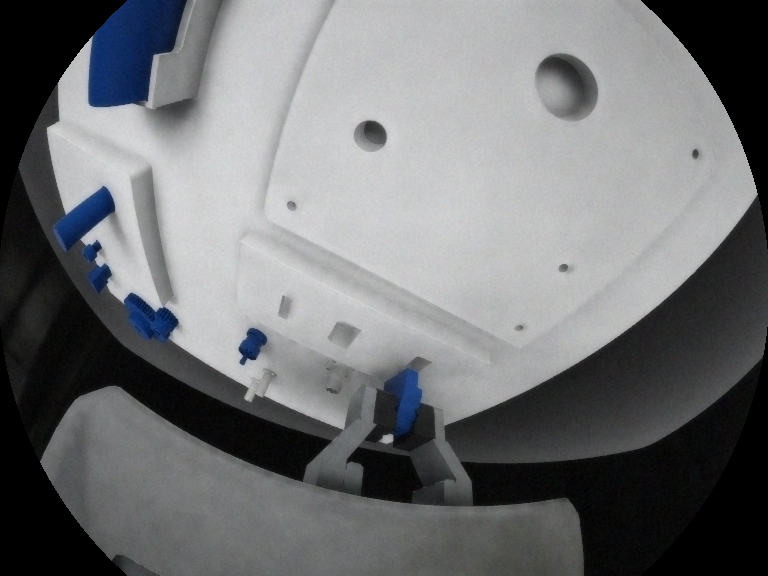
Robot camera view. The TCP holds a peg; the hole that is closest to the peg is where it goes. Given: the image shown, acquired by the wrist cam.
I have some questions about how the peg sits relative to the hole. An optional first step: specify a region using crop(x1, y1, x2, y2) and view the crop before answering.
crop(330, 300, 480, 450)
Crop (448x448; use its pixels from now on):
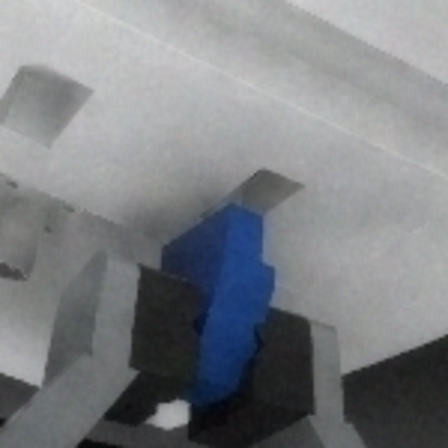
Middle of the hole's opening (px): [249, 203]
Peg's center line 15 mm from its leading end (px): [203, 320]
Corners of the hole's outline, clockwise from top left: [198, 217], [262, 168], [305, 186], [237, 233]
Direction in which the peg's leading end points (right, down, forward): [0.12, -0.63, 0.77]
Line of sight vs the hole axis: 59.8 deg
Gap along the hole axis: 8 mm
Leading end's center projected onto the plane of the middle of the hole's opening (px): [219, 192]
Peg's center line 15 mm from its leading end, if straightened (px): [193, 321]
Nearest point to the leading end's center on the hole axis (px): [242, 244]
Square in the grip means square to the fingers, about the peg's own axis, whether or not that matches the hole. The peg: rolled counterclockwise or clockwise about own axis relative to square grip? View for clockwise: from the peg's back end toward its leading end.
Clockwise
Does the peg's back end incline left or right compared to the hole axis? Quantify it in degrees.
Right, 4.8 deg
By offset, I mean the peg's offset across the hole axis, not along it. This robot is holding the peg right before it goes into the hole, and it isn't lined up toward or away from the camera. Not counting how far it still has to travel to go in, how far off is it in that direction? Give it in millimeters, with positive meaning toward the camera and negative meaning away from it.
+2 mm
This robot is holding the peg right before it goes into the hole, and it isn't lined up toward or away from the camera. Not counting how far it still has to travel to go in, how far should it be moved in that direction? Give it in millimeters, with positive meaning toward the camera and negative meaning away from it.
-2 mm
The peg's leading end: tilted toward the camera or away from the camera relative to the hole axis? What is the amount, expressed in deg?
Away, 4.0 deg
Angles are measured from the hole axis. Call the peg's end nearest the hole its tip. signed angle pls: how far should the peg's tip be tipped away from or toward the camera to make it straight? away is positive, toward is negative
-4.0°
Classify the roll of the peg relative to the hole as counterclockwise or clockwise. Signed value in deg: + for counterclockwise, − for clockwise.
-7.2
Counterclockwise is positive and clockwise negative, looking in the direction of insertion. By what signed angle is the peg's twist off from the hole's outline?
-7.2°
